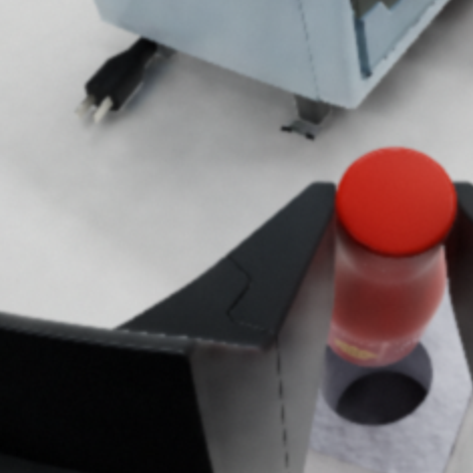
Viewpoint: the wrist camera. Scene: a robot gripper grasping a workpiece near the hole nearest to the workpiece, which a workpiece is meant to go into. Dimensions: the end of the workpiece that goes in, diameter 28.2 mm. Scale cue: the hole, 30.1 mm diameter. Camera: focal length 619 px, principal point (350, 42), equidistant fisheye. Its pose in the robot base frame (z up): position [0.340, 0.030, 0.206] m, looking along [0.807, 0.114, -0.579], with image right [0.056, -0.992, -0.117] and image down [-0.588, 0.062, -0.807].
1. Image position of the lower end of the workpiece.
(372, 319)
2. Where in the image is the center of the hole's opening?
(375, 373)
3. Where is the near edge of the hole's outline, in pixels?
(385, 424)
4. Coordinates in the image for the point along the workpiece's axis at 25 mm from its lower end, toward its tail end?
(377, 296)
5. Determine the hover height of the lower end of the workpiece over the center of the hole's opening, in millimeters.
4.6 mm
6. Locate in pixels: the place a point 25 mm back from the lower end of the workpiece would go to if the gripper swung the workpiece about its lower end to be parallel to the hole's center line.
(363, 270)
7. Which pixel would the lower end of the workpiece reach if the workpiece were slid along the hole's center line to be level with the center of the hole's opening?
(373, 326)
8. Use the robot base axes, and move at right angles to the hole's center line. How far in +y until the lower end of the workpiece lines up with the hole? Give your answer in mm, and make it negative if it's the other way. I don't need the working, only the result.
-0.8
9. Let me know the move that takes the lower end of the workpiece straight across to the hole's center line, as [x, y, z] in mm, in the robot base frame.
[-14.6, -0.8, 0.0]
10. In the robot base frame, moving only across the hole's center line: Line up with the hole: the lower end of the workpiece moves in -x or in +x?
-x
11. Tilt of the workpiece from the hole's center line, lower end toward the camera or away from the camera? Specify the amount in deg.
away, 17°
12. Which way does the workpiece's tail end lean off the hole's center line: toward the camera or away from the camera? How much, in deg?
toward, 17°
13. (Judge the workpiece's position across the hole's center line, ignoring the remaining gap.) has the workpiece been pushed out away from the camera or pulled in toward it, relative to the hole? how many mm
pushed out away from the camera, 14.5 mm
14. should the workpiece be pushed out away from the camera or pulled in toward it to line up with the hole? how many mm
pulled in toward the camera, 14.5 mm
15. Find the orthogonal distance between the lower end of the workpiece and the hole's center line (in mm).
14.6 mm
